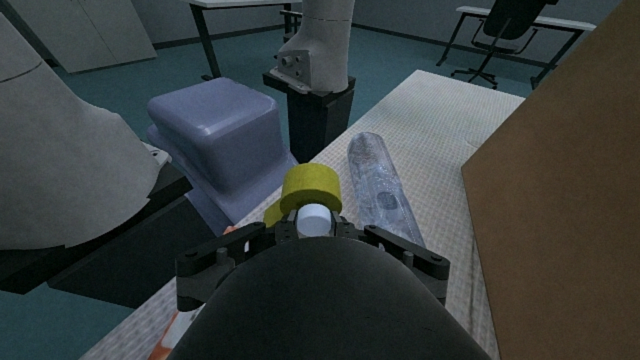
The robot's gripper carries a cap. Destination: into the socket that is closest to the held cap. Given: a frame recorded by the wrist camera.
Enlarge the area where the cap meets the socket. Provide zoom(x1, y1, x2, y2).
zoom(270, 170, 370, 270)
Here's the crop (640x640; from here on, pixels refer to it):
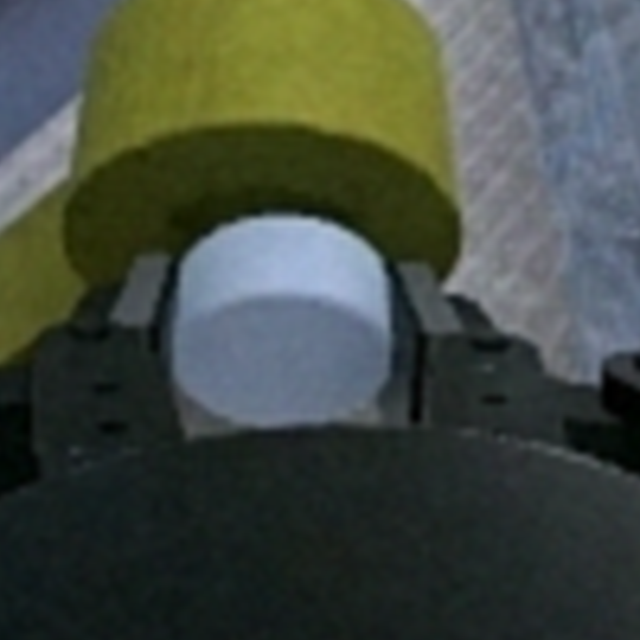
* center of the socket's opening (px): (263, 249)
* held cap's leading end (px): (282, 284)
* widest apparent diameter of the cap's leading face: 210 px
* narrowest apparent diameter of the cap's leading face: 139 px
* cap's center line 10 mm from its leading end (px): (281, 337)
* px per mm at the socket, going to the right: 6.4
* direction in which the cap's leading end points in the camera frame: [-0.02, -0.63, 0.78]
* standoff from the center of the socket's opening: 7 mm
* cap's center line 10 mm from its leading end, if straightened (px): (281, 343)
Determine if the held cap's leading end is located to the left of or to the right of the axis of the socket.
right
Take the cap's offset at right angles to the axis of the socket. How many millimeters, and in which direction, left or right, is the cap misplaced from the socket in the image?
3 mm, right
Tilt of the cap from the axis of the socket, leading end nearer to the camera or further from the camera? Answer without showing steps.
further
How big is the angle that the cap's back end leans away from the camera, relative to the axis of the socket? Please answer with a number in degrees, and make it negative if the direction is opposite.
-9
